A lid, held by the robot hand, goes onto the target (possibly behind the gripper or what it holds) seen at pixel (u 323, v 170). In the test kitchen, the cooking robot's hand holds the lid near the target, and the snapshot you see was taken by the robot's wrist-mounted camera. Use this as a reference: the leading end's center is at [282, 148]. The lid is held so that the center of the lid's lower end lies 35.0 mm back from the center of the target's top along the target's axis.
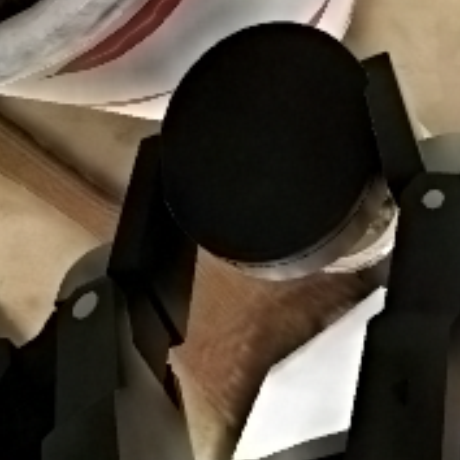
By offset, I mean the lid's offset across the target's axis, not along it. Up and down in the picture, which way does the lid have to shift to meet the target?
Down
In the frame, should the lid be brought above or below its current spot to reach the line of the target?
Below
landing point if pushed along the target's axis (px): [321, 152]
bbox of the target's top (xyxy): [242, 79, 410, 271]
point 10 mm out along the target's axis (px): [313, 170]
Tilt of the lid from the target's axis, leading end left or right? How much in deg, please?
2° right
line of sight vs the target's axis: 15°
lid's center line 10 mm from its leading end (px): [266, 132]
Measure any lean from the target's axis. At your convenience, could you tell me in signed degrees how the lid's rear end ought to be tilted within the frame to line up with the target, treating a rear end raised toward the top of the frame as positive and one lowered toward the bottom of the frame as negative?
-17°
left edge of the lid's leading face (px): [182, 151]
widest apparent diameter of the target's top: 192 px
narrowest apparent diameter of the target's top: 166 px
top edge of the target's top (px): [319, 79]
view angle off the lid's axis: 28°
